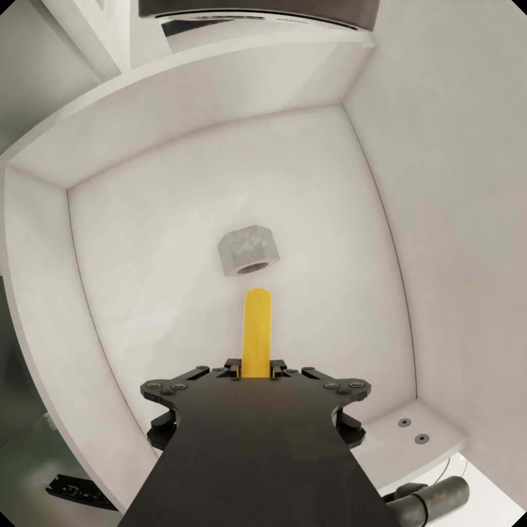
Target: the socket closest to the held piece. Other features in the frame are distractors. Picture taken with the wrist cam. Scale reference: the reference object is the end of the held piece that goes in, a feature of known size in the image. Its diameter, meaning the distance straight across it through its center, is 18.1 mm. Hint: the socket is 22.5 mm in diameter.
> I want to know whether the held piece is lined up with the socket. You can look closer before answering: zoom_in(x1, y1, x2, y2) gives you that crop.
zoom_in(160, 200, 340, 380)
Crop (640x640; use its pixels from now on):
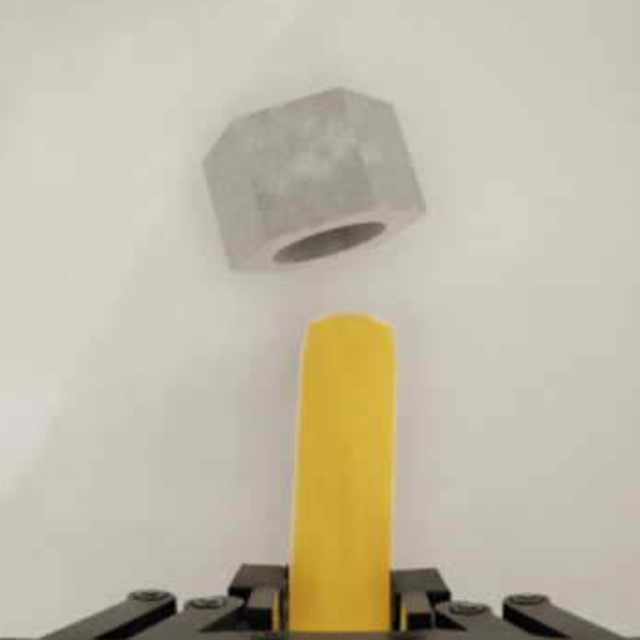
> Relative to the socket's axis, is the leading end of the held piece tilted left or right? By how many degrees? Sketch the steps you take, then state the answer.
Leading end at (350, 316)
50 mm back along its center line: (340, 585)
If it were straight, that would be at (428, 572)
The difference has a component of 87.0 px left
At about 5.46 px/mm, that's 87.0 / 5.46 = 15.9 mm
Its rear end leans asin(15.9 / 50) = 19° that way, so its leading end points right
=> Right, 19°
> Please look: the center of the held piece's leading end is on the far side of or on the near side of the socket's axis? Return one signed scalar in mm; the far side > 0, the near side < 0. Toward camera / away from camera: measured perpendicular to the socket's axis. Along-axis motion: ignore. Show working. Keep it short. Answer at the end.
Leading end at (350, 316), socket at (329, 243)
Gap along the axis ≈ 14.2 mm
Pushed straight in, it lands at (329, 244)
Its miss has a component of 0.7 px to the far side
Scale that way ≈ 1.08 px/mm
Offset = 0.7 / 1.08 = 0.6 mm
=> 0.6
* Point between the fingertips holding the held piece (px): (339, 603)
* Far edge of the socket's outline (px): (332, 254)
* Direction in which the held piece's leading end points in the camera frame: [0.03, -0.97, 0.24]
